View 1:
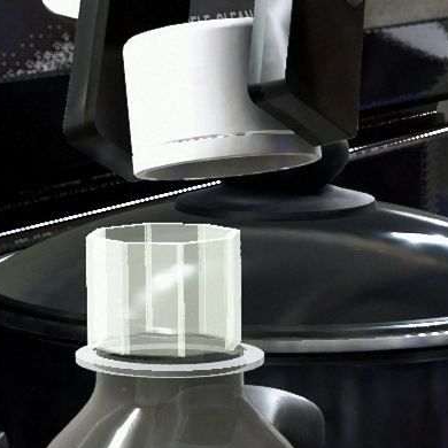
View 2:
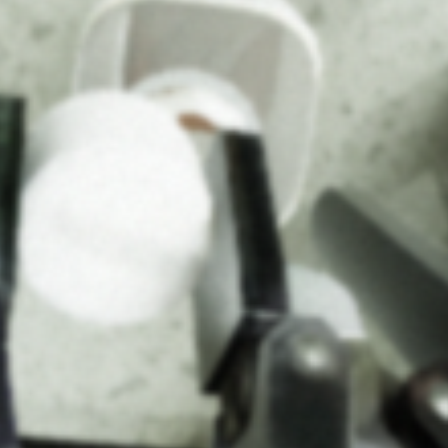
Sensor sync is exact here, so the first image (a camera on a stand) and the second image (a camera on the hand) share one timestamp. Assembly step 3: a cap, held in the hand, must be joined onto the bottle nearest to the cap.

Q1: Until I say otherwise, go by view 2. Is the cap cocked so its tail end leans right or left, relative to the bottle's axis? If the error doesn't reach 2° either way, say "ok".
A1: Right
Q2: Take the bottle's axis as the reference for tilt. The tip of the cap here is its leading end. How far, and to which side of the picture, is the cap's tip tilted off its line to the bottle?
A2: 11° to the left
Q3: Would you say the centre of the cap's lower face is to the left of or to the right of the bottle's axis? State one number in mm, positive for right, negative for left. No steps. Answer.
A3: -13.1
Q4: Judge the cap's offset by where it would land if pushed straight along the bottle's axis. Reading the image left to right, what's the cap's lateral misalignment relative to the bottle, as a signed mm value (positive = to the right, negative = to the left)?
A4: -13.1 mm
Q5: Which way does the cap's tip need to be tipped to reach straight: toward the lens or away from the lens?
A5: Away from the lens, by 6°.
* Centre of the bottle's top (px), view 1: [163, 232]
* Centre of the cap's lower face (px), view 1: [228, 169]
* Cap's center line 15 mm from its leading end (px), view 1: [218, 78]
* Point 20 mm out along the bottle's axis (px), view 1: [160, 113]
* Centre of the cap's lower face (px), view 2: [107, 178]
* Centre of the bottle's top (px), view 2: [185, 175]
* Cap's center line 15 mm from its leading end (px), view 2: [112, 216]
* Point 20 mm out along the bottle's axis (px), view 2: [181, 207]
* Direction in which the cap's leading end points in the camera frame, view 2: [-0.03, -0.42, 0.91]
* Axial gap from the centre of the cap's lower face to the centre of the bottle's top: 11.2 mm
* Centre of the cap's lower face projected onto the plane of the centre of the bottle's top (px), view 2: [114, 162]
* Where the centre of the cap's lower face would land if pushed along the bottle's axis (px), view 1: [229, 236]
